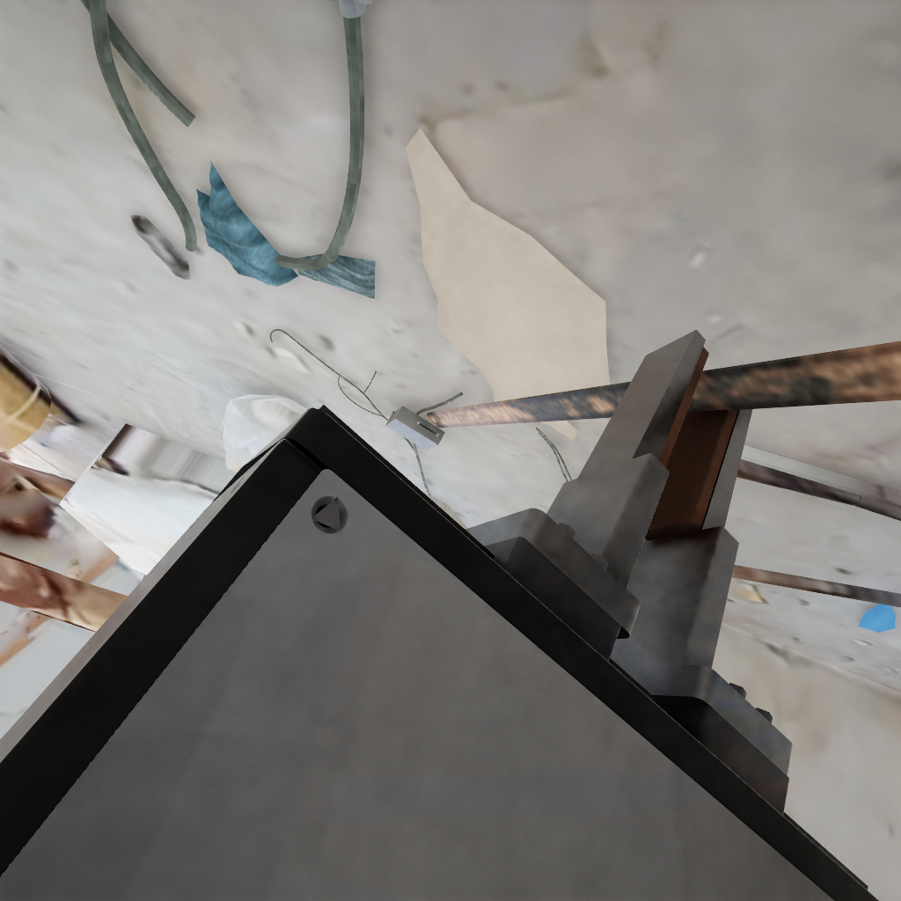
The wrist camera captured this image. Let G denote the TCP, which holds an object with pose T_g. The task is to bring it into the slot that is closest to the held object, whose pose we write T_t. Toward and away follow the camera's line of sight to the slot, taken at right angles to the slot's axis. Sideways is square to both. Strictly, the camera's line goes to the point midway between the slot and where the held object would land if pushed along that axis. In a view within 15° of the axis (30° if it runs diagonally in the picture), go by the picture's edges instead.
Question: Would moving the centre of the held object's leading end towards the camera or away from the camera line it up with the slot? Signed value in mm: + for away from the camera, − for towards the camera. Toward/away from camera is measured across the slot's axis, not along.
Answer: -3.5

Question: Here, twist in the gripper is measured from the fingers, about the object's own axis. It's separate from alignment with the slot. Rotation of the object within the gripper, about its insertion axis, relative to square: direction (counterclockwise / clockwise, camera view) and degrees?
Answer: clockwise, 6.0°

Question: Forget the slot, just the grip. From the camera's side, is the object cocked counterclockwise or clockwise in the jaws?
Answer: clockwise

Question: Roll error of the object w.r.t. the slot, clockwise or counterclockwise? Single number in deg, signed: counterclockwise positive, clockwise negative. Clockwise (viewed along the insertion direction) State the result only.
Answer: -15.9

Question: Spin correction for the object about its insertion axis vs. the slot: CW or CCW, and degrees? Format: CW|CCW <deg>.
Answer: CCW 15.9

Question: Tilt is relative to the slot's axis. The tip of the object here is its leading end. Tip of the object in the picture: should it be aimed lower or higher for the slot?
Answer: lower

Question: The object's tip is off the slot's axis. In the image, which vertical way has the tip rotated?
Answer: Up

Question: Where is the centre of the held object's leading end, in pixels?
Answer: [431, 420]

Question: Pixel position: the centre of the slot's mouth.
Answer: [428, 429]

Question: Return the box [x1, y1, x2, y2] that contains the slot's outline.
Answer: [418, 422, 437, 435]

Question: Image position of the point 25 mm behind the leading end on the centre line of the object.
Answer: [443, 419]

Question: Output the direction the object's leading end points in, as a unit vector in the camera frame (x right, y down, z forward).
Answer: [-0.31, -0.02, 0.95]

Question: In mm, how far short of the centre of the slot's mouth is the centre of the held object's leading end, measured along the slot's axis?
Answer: 2.9 mm

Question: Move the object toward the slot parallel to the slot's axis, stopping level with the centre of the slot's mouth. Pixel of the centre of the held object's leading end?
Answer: [429, 421]
